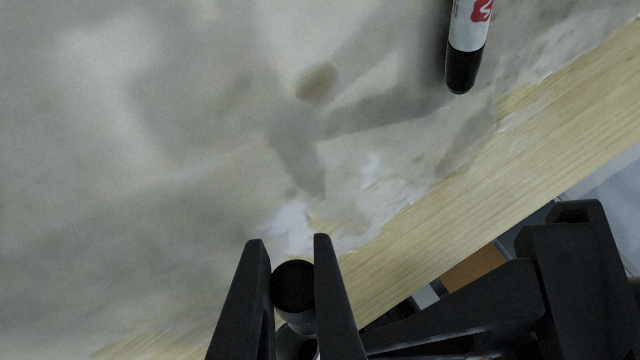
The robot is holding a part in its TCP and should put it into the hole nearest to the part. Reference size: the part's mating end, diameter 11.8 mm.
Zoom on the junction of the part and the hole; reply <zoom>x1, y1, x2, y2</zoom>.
<zoom>240, 220, 380, 360</zoom>
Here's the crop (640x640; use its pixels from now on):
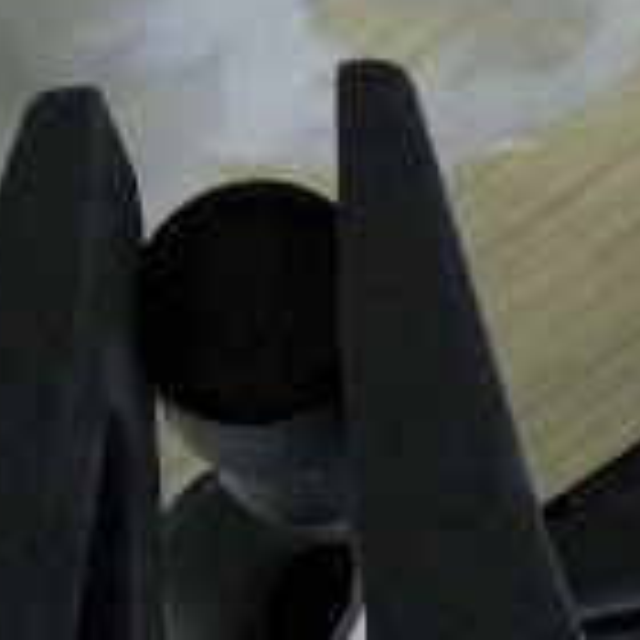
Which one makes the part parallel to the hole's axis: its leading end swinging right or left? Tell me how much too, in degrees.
right, 8 deg
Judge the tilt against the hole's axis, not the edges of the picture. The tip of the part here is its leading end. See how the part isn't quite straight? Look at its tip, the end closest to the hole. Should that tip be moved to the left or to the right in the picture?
Right
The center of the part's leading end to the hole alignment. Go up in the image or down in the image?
down
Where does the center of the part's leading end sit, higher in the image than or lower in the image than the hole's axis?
higher
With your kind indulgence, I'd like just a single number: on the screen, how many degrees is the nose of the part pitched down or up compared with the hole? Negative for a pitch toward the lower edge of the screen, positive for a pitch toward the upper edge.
-2°
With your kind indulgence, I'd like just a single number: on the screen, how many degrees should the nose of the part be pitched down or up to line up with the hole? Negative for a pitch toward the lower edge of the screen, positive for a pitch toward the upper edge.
+2°
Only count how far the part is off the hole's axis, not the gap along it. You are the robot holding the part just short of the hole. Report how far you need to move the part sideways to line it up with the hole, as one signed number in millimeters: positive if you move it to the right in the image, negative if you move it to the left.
-4 mm
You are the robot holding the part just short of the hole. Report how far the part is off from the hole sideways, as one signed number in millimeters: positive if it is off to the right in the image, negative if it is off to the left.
+4 mm
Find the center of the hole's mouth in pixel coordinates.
[255, 572]
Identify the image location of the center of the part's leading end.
[310, 431]
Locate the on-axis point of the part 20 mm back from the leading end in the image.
[262, 320]
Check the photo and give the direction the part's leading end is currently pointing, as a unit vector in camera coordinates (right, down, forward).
[0.11, 0.51, 0.85]
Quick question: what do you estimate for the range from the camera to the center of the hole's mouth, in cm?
15.0 cm
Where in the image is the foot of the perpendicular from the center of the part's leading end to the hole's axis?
[249, 568]
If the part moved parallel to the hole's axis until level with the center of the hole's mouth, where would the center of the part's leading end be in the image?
[315, 436]
